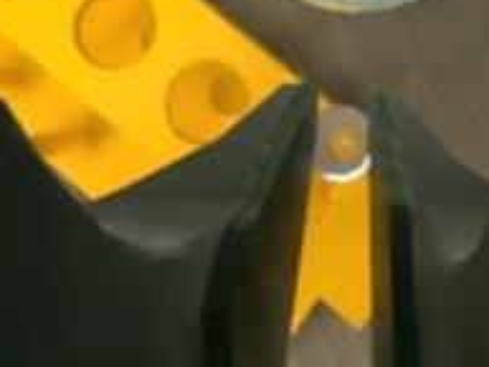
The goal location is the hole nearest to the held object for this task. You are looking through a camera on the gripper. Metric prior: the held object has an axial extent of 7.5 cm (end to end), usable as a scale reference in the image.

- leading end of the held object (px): (345, 143)
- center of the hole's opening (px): (301, 178)
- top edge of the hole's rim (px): (302, 134)
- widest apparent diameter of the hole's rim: 89 px
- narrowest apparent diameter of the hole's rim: 82 px
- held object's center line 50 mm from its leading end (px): (342, 142)
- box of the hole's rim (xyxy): [259, 135, 342, 223]
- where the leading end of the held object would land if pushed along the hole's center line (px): (343, 140)
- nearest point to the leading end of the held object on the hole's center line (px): (301, 183)

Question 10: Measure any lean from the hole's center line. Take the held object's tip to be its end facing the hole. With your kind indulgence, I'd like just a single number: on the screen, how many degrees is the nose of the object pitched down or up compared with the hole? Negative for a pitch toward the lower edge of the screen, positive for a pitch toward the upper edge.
-5°

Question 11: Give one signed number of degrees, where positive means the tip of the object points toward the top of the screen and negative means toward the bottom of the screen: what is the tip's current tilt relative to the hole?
-5

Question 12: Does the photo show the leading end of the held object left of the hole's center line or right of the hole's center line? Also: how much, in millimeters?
right, 11.0 mm

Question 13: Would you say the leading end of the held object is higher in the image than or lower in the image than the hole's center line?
higher

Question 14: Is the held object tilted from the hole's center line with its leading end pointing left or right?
right

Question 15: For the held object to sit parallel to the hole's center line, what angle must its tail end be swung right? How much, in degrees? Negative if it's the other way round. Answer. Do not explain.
4
